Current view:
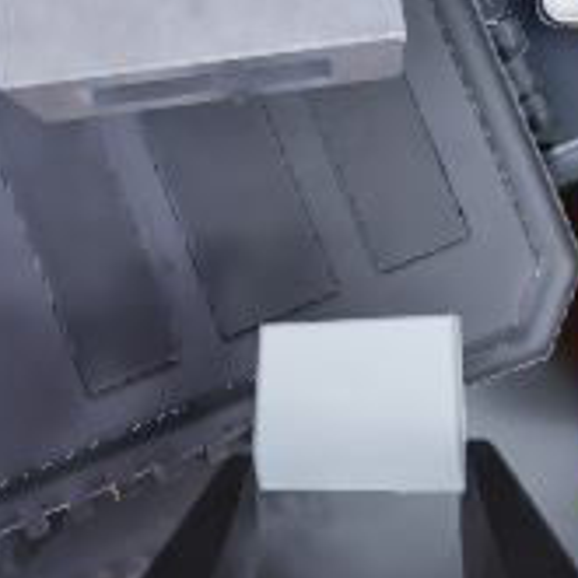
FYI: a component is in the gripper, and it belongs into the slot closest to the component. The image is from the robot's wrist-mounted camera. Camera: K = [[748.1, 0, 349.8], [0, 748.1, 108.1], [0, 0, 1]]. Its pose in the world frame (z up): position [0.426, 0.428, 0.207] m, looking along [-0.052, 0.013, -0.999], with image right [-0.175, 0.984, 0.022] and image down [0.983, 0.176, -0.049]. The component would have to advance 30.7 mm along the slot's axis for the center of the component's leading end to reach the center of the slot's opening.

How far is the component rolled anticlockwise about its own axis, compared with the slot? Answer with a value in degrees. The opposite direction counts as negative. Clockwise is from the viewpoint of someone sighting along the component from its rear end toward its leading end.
+16

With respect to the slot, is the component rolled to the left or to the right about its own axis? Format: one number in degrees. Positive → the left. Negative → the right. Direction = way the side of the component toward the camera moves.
+16

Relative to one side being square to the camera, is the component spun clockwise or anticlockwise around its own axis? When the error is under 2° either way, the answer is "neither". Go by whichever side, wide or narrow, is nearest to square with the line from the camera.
anticlockwise

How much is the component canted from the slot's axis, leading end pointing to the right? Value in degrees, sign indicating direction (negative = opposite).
+8

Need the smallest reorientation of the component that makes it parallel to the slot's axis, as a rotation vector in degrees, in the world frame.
[-5, 8, 7]

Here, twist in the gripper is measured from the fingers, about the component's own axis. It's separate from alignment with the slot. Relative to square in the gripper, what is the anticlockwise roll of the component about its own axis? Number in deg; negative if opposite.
+17

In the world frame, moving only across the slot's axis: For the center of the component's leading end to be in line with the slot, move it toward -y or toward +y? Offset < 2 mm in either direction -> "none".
-y

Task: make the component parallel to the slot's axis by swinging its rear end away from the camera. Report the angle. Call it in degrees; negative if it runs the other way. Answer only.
+8

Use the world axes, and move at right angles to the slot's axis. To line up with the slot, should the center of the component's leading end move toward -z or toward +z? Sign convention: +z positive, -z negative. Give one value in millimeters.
+15.9

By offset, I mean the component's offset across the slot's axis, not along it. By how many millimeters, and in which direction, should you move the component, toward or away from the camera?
15.2 mm toward the camera

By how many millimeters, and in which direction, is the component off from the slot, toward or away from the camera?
15.2 mm away from the camera

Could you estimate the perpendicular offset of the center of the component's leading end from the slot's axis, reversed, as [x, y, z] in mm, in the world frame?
[0.4, -15.5, 15.9]
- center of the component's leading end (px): [357, 321]
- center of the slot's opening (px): [207, 83]
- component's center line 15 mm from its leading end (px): [356, 442]
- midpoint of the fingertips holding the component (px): [358, 482]
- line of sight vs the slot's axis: 69°
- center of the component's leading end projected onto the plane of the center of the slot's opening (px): [329, 107]
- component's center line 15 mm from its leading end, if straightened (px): [372, 440]
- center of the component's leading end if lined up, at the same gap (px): [227, 334]
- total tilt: 12°
